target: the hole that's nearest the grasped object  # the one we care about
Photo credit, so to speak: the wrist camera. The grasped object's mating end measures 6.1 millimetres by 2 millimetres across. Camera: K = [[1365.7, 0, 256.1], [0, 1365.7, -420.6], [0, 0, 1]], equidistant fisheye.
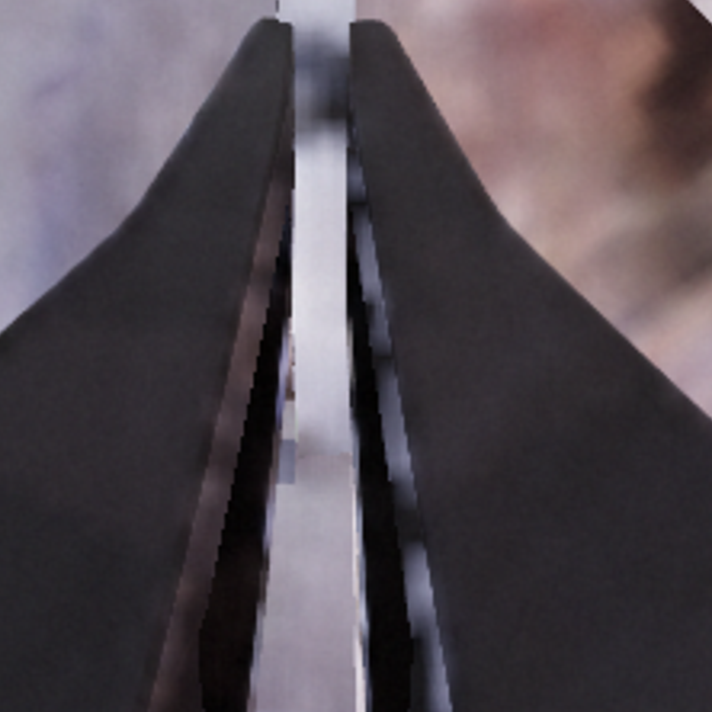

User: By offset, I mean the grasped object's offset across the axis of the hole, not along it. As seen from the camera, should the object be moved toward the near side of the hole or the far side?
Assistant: far

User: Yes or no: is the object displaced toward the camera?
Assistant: Yes

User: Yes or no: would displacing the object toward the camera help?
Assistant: No

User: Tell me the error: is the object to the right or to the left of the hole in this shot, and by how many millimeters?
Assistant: To the right, 9.2 millimeters

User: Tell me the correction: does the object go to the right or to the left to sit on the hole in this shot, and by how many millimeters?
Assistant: To the left, 9.2 millimeters

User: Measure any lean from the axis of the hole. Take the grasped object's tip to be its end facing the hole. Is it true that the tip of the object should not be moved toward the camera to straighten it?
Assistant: No

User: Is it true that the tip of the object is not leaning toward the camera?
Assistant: Yes
